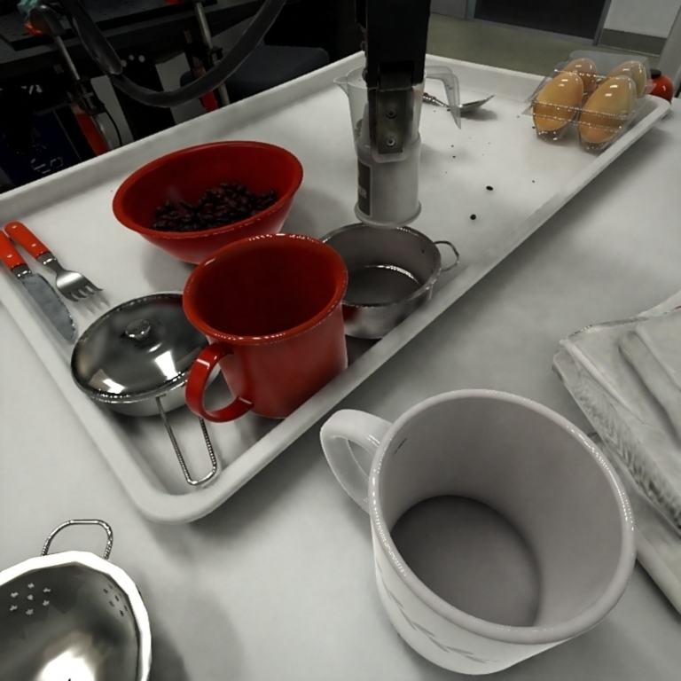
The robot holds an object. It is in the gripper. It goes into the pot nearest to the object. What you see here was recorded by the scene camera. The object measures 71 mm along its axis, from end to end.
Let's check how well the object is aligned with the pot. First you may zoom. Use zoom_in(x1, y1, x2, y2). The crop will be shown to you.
zoom_in(220, 50, 540, 370)
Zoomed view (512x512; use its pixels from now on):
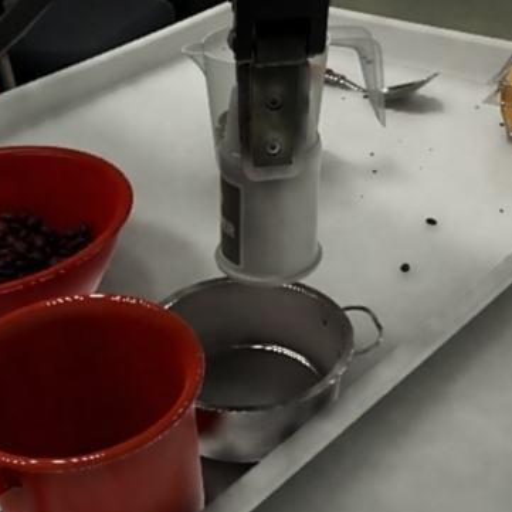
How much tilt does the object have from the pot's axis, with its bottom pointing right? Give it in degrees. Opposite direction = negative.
0
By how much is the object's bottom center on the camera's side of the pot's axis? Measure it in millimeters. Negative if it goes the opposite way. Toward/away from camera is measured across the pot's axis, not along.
-18.1
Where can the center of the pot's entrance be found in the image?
[242, 336]
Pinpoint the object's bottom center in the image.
[268, 257]
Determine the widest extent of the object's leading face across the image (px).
107
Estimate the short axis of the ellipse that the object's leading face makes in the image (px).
58
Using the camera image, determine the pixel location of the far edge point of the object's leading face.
[267, 229]
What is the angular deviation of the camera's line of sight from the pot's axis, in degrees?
53
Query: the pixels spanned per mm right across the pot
2.2
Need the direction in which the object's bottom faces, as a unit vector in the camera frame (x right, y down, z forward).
[0.07, 0.66, 0.75]
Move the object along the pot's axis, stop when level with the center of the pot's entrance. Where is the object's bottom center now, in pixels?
[267, 311]
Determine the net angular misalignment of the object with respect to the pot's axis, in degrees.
1
